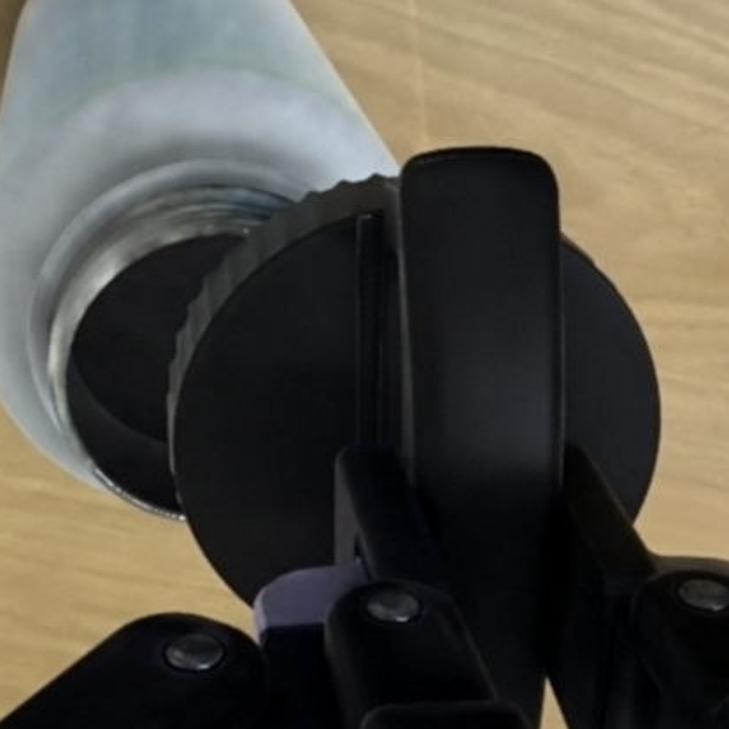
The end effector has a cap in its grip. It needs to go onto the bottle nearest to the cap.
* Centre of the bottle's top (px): (220, 384)
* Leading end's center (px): (395, 396)
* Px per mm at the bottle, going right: 5.8
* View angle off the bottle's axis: 26 degrees
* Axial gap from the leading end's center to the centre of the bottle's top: 29 mm
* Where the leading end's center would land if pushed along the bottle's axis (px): (362, 323)
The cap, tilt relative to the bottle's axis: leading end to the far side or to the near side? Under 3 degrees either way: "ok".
Far side
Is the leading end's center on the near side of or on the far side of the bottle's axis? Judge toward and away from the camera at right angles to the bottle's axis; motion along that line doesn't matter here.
Near side
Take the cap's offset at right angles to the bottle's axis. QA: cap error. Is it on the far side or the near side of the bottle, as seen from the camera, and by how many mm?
Near side, 3 mm
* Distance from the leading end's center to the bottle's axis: 26 mm
